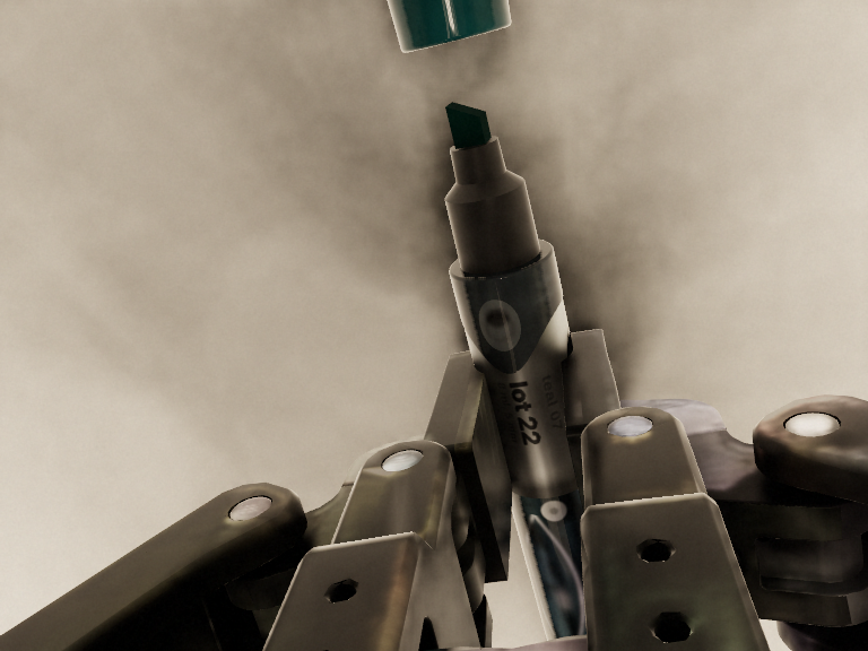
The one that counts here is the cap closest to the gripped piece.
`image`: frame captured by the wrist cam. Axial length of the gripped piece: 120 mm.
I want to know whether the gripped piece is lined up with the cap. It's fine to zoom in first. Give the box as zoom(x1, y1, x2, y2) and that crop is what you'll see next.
zoom(240, 0, 580, 340)
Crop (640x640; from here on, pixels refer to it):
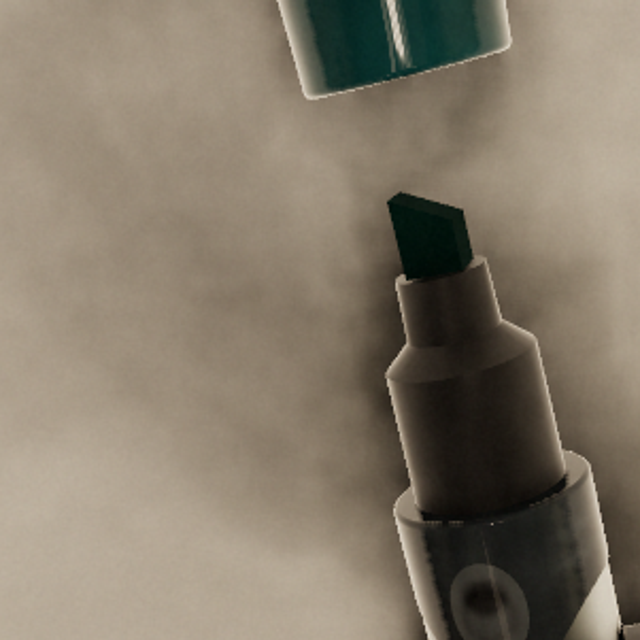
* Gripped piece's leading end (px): [411, 192]
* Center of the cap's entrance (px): [408, 74]
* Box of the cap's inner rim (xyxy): [323, 52, 494, 96]
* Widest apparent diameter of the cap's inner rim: 177 px
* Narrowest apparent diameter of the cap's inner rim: 4 px
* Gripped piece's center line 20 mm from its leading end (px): [469, 438]
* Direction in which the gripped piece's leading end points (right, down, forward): [-0.25, -0.89, -0.38]
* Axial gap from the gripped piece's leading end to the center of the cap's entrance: 8 mm
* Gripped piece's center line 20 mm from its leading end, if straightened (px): [467, 442]
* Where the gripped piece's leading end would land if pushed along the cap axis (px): [387, 80]
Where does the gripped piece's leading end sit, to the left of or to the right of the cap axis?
Left
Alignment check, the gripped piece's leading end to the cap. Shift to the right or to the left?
Right
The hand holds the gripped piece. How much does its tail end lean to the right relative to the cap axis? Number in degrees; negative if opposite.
0.8
